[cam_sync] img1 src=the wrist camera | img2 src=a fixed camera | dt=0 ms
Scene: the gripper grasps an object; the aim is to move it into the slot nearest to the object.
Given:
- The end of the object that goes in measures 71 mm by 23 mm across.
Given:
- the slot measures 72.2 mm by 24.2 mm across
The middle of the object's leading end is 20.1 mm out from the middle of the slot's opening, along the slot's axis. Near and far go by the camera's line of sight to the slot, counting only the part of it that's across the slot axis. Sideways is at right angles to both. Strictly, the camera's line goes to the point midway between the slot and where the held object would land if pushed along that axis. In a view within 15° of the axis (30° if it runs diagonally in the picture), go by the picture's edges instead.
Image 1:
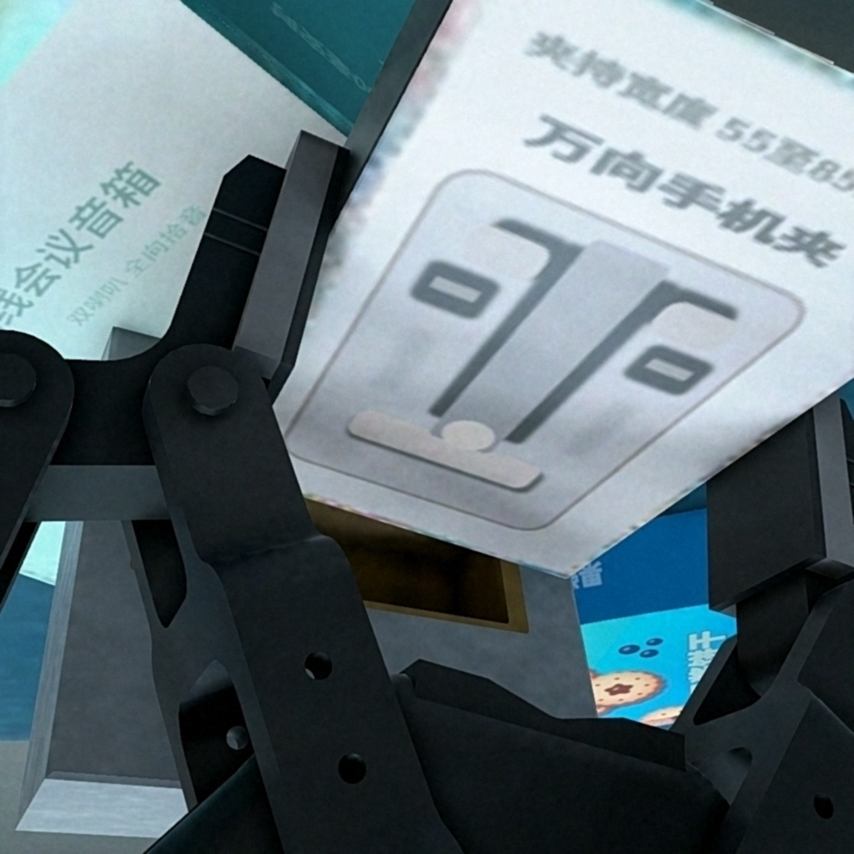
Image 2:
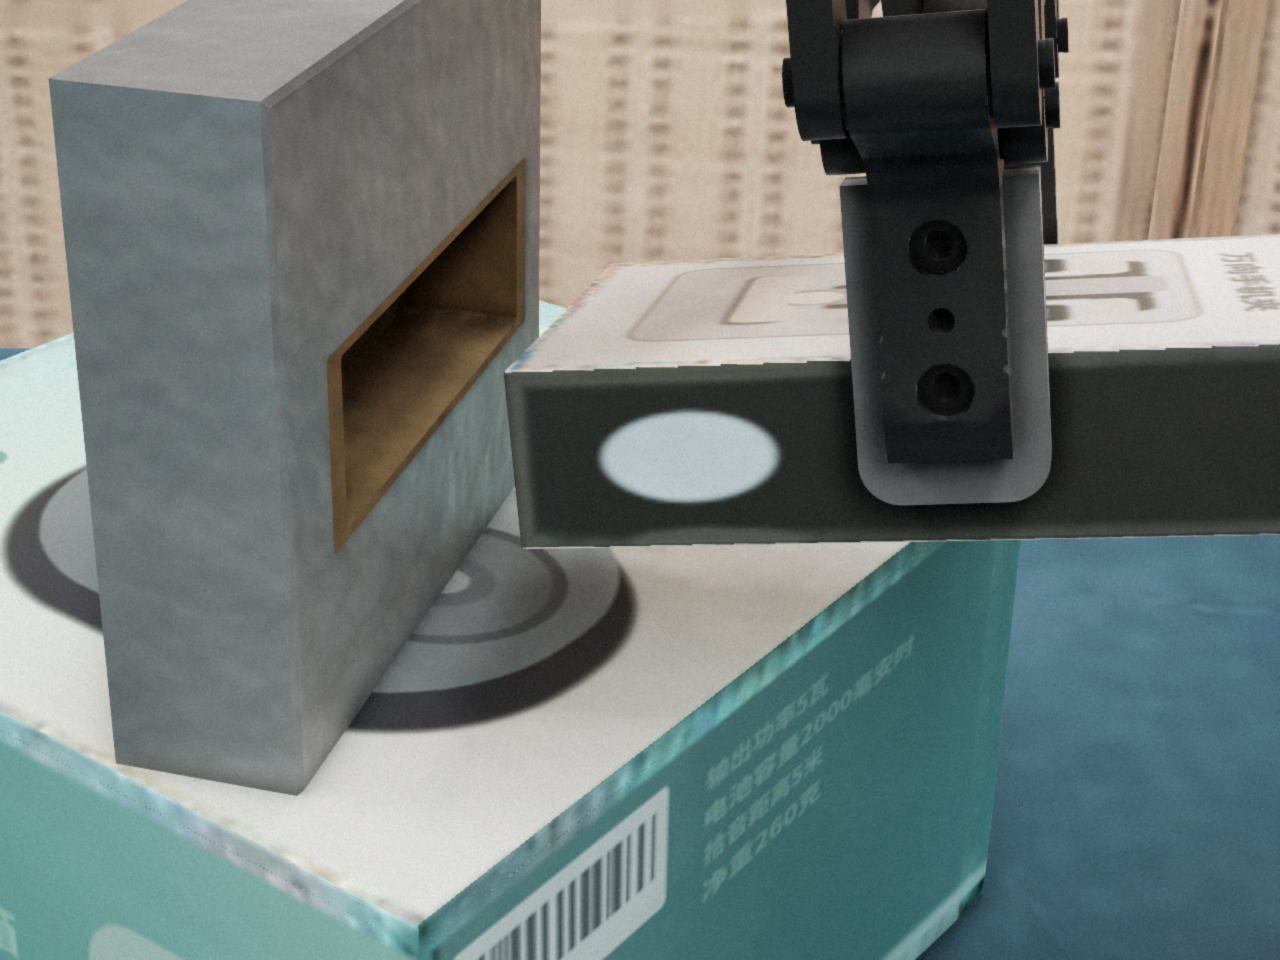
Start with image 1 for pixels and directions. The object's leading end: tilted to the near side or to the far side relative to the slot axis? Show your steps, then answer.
Leading end at (403, 473)
50 mm back along its center line: (523, 323)
If it were straight, that would be at (547, 295)
The difference has a component of 31.9 px to the near side
At about 3.75 px/mm, that's 31.9 / 3.75 = 8.5 mm
Its tail end leans asin(8.5 / 50) = 10° that way, so its leading end points to the far side
=> far side
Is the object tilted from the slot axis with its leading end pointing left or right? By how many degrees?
0 deg
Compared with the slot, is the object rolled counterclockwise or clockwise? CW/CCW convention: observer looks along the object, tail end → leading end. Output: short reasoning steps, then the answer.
Across its leading end, its midline runs from (220, 413) to (570, 527)
Matched to the slot, that would run from (215, 442) to (569, 500)
So it's rolled about 10° clockwise
=> clockwise
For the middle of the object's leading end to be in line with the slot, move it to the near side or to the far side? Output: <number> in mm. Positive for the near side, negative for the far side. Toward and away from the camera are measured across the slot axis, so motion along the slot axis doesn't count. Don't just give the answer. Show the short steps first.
Image 1: leading end at (403, 473), slot at (344, 542)
Image 2: leading end at (569, 392), slot at (439, 337)
Let g be the gap along the axis, d the offset away from image 1's camera, and s the offset to the right in image 1
s ≈ 0.4 mm
In image 1 it looks 16.8 mm out along the axis: 0.63 g + 0.78 d = 16.8
In image 2 it looks 18.7 mm out along the axis: 0.95 g - 0.05 d - 0.3 s = 18.7
Solving: g = 20.1 mm, d = 5.3 mm
=> 5.3
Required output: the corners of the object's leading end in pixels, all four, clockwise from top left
(236, 363), (573, 477), (567, 580), (204, 468)
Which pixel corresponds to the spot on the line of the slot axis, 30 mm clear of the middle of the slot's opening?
(412, 458)
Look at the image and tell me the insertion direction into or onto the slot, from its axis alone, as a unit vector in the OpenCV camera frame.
[-0.45, 0.57, 0.68]
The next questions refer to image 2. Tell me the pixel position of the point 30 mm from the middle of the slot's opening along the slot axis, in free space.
(645, 363)
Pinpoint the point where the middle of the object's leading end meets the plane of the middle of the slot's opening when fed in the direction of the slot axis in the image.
(431, 373)
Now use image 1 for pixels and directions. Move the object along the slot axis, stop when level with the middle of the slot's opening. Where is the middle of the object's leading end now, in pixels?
(359, 527)
